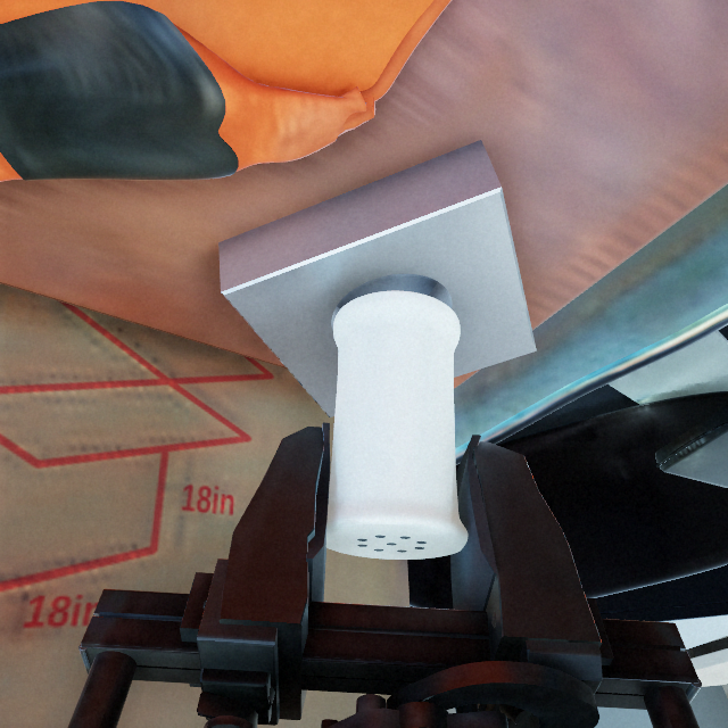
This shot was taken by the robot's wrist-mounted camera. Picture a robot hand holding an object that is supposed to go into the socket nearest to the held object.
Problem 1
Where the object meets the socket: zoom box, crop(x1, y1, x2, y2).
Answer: crop(160, 170, 610, 620)
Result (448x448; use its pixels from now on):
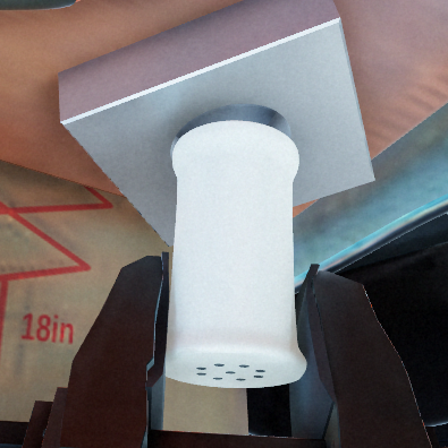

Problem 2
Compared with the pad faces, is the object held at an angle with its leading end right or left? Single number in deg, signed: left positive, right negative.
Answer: 0

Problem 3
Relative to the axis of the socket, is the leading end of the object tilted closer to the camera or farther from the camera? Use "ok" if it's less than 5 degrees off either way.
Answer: ok

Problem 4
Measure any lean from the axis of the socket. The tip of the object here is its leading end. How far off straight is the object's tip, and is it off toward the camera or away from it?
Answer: 4°, toward the camera

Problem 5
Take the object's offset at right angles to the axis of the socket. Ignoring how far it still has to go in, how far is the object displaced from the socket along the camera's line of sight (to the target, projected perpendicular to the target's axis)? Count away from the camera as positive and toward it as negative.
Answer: -6.2 mm

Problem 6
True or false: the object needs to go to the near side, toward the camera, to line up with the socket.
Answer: False

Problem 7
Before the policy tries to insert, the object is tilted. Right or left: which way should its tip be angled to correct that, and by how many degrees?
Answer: Left, 13 degrees
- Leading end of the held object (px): (235, 155)
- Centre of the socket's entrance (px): (231, 146)
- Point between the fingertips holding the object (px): (228, 295)
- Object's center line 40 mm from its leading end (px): (231, 324)
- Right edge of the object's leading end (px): (298, 151)
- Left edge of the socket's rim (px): (172, 160)
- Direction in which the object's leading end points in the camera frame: [0.04, -0.88, 0.48]
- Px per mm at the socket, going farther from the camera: 2.5
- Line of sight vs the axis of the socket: 52 degrees
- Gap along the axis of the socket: 7.7 mm
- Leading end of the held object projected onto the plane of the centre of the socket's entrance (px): (229, 129)
